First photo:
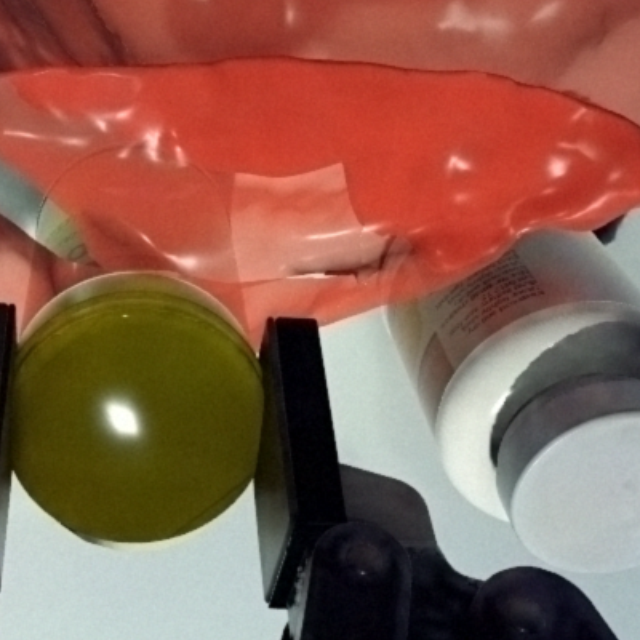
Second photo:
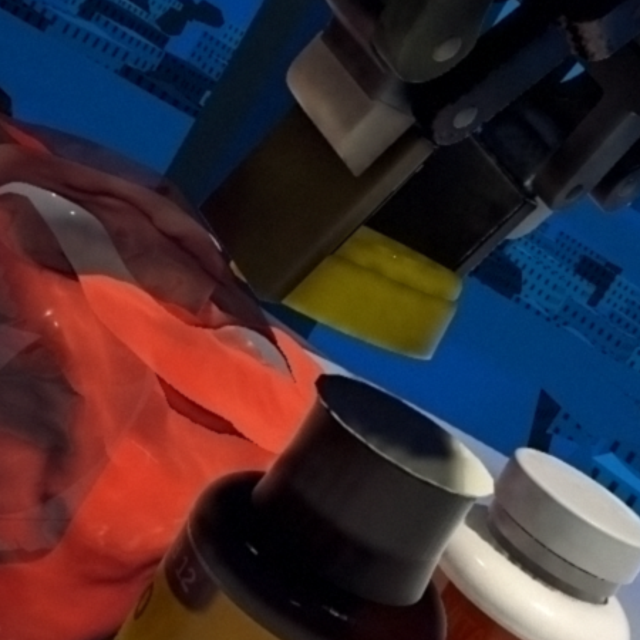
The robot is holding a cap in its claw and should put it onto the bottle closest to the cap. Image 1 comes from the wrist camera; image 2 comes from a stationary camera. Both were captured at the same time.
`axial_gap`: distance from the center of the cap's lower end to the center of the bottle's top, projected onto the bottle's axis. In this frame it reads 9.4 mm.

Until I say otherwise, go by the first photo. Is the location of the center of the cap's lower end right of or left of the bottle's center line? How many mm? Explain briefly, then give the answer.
Leading end at (133, 390), bottle at (136, 475)
Gap along the axis ≈ 9.4 mm
Pushed straight on, it lands at (133, 359)
Its miss has a component of 2.0 px left
Scale that way ≈ 5.81 px/mm
Offset = 2.0 / 5.81 = 0.3 mm
Final answer: left, 0.3 mm
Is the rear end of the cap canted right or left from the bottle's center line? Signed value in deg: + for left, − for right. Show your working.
Leading end at (133, 390)
10 mm back along its center line: (135, 418)
If it were straight, that would be at (133, 426)
The difference has a component of 1.7 px right
At about 6.63 px/mm, that's 1.7 / 6.63 = 0.3 mm
Its rear end leans asin(0.3 / 10) = 2° that way, so its leading end points left
Final answer: -2
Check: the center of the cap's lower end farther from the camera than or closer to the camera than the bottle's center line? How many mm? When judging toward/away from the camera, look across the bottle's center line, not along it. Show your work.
The first photo: leading end at (133, 390), bottle at (136, 475)
The second photo: leading end at (331, 310), bottle at (405, 432)
Let g be the gap along the axis, d the offset away from the first photo's camera, and s the offset to the right in the first photo
s ≈ -0.4 mm
In the first photo it looks -13.5 mm out along the axis: 0.6 g + 0.8 d = -13.5
In the second photo it looks 11.0 mm out along the axis: 0.97 g - 0.09 d + 0.24 s = 11.0
Solving: g = 9.2 mm, d = -23.8 mm
Final answer: closer, 23.8 mm
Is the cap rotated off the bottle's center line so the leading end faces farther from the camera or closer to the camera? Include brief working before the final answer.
Leading end at (133, 390)
10 mm back along its center line: (135, 418)
If it were straight, that would be at (133, 426)
The difference has a component of 7.5 px closer to the camera
At about 5.48 px/mm, that's 7.5 / 5.48 = 1.4 mm
Its rear end leans asin(1.4 / 10) = 8° that way, so its leading end points farther from the camera
Final answer: farther
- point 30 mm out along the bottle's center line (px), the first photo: (137, 592)
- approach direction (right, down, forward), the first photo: [0.01, -0.54, 0.84]
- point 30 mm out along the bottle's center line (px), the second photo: (497, 284)
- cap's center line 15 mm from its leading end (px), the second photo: (366, 234)
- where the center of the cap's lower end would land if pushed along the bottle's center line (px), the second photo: (304, 354)
